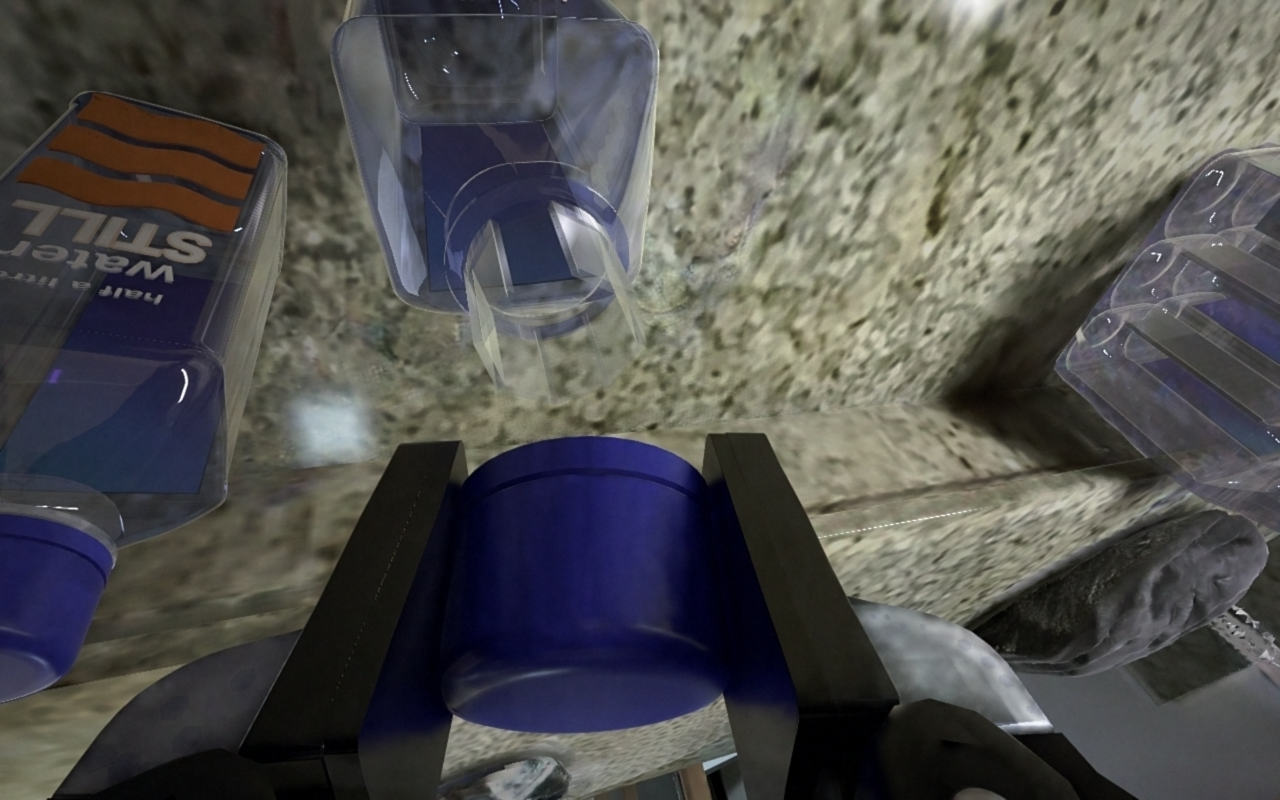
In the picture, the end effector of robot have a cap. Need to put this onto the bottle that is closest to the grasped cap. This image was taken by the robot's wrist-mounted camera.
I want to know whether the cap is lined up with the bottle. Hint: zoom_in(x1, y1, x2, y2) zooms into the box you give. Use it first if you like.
zoom_in(260, 50, 900, 690)
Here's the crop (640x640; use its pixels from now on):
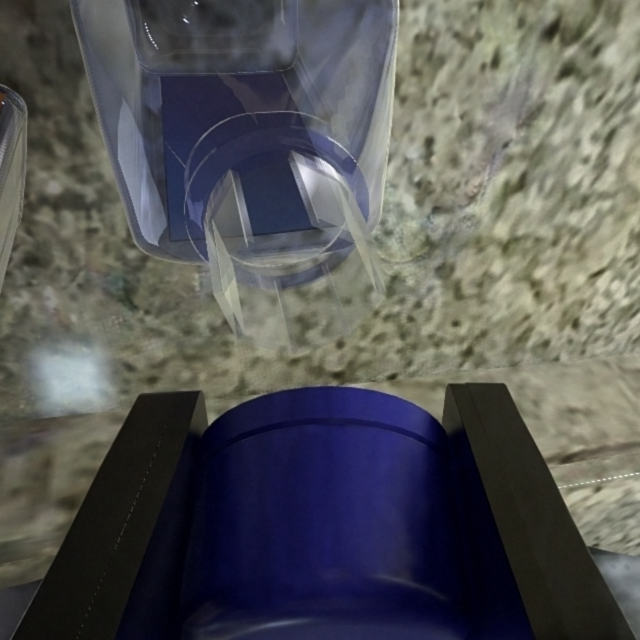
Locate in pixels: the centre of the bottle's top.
(304, 293)
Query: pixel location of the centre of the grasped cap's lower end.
(326, 461)
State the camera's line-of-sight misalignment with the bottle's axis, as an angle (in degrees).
41°
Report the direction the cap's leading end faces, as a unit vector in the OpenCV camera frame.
[-0.07, -0.76, 0.65]
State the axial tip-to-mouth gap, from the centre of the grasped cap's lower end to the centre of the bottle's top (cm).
2.60 cm
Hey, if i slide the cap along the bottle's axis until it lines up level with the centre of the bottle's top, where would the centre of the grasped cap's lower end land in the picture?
(290, 323)
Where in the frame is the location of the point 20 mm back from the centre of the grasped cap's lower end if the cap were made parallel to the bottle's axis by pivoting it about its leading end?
(367, 620)
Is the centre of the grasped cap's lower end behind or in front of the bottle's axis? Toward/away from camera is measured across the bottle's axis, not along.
behind
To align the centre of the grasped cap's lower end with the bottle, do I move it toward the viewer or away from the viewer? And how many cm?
toward, 0.53 cm
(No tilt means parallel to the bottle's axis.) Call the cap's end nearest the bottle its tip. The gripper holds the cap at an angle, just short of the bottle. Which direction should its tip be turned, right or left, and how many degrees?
Left, 13 degrees
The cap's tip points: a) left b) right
b
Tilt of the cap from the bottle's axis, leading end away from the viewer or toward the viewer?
toward
